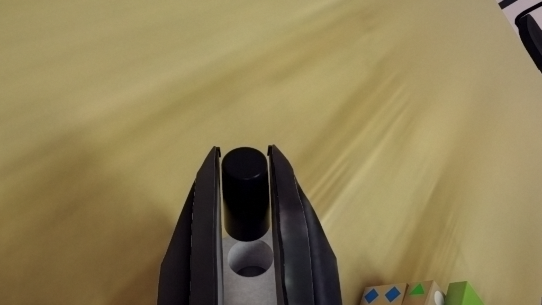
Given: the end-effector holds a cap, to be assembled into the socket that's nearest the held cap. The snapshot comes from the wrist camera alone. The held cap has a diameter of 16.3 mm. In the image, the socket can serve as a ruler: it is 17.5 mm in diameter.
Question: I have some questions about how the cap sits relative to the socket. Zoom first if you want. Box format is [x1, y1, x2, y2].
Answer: [130, 110, 320, 300]
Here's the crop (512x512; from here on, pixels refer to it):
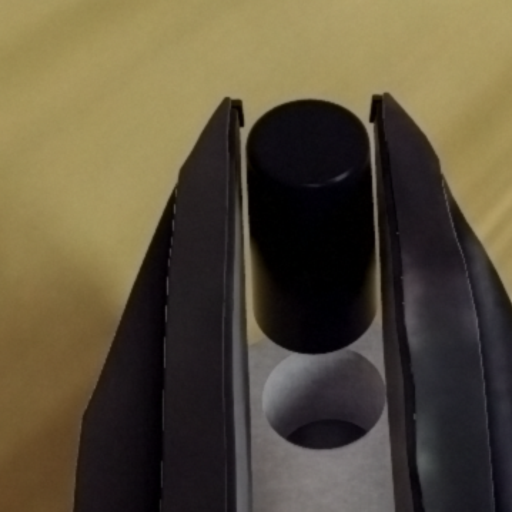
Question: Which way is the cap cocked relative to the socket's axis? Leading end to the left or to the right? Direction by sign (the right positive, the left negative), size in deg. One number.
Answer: -1
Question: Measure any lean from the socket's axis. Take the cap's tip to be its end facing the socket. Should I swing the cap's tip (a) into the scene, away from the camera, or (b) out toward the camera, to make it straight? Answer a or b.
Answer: b
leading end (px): (315, 301)
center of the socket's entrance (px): (324, 395)
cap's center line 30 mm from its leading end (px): (307, 141)
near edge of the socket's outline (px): (327, 449)
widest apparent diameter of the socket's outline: 124 px
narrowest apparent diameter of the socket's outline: 103 px
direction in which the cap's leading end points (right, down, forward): [-0.02, 0.71, 0.70]
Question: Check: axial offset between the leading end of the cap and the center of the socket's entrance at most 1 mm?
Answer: no
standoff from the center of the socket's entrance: 19.8 mm
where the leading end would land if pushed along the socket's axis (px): (321, 394)
